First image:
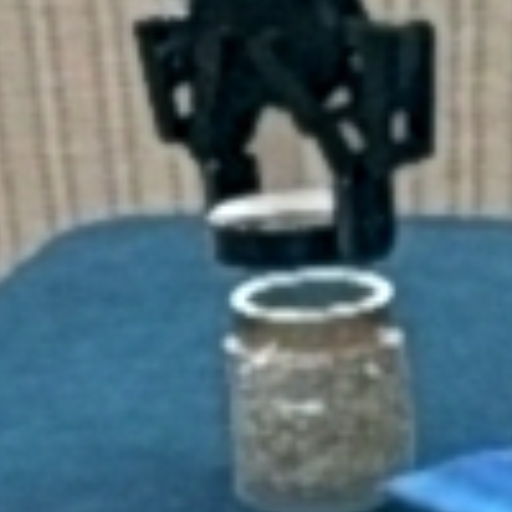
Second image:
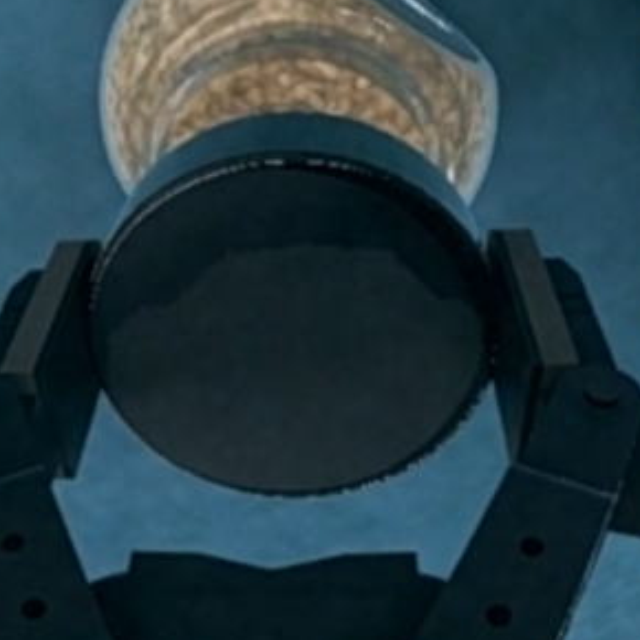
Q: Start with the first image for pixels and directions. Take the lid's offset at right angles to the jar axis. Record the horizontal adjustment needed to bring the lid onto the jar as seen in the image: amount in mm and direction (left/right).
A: 4.9 mm right
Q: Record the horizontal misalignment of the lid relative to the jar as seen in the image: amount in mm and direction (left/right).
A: 4.9 mm left
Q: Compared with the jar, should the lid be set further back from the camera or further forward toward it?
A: Further back
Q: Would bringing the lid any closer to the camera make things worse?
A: Yes
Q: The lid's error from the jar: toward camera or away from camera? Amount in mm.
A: Toward camera, 5.4 mm.
